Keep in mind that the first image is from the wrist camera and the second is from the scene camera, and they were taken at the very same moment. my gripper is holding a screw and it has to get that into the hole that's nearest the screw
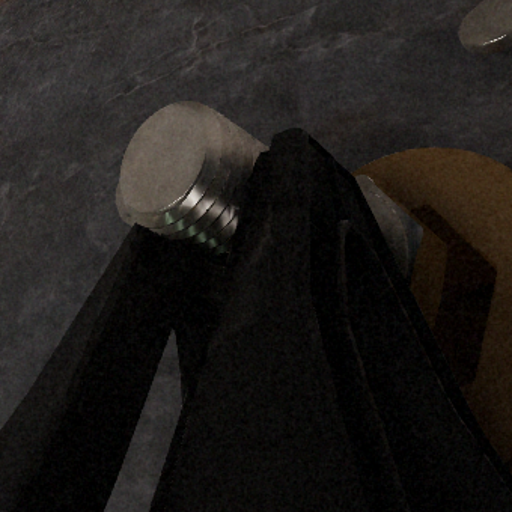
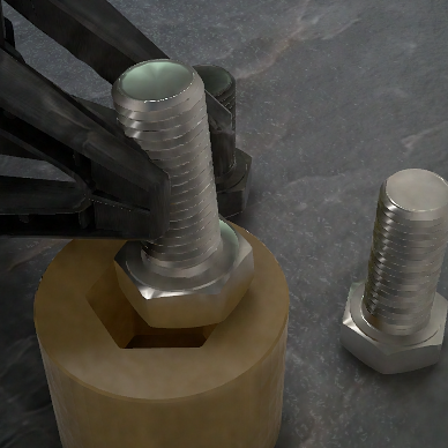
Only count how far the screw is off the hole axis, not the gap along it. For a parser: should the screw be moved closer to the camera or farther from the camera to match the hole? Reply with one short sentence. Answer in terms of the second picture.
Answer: It should be moved closer to the camera.

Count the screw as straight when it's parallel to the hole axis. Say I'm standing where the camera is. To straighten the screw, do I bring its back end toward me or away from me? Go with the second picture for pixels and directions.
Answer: Toward

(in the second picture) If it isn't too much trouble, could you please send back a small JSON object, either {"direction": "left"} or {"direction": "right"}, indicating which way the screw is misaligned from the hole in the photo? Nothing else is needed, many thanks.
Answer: {"direction": "right"}

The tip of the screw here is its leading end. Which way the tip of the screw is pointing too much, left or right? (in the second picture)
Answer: It points too much to the right.
